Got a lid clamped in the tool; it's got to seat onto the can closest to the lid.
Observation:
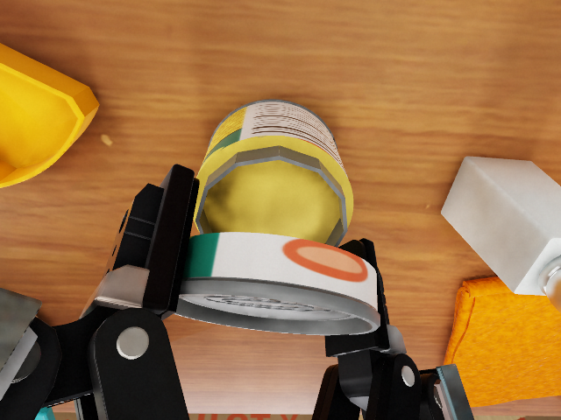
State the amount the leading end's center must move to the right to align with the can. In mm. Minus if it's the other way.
0.3
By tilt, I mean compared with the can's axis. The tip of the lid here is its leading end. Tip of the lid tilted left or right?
Right
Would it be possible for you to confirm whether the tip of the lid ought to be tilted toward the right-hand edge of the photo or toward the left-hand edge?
It ought to be tilted toward the left-hand edge.
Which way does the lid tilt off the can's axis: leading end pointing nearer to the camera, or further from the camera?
nearer
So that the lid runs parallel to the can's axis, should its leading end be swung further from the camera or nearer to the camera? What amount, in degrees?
further, 30.0 degrees
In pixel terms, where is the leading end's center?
[270, 271]
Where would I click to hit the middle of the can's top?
[272, 225]
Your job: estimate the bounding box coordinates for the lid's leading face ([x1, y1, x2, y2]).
[167, 232, 376, 295]
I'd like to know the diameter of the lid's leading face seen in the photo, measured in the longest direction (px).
210 px
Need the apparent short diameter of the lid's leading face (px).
58 px
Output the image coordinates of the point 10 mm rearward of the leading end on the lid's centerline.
[266, 304]
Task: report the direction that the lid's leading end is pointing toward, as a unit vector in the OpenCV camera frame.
[0.10, -0.89, 0.44]
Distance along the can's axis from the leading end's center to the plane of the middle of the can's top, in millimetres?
23.5 mm
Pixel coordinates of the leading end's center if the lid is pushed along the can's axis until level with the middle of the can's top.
[271, 226]
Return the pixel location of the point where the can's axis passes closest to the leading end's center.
[271, 271]
